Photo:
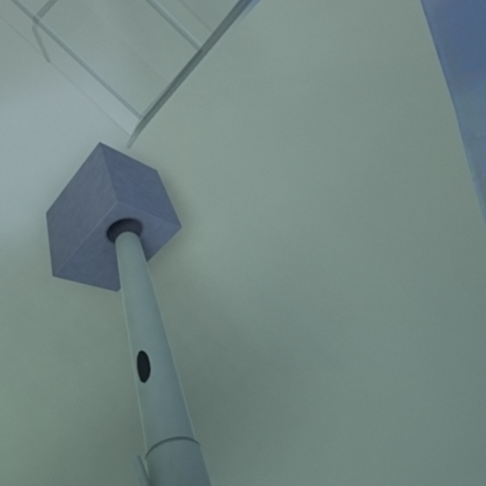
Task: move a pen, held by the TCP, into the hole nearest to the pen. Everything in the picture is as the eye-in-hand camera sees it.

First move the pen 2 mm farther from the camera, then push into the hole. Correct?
No. That move goes the wrong way. Swing the pen's back end 2.7° right and 13.2° farther from the camera, pivoting on its leading end. Shift the pen 2 mm closer to the camera. Then guide it straight in.

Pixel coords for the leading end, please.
[126, 239]

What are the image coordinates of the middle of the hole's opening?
[124, 231]

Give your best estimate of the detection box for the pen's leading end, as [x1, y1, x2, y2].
[115, 230, 138, 248]

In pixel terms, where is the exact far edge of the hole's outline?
[127, 242]

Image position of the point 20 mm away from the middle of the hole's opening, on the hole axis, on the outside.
[135, 269]

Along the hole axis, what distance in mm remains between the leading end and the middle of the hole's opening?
3 mm

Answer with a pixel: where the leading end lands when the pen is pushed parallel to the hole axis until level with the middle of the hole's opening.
[125, 234]

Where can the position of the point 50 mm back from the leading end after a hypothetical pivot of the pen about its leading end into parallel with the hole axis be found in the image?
[160, 352]
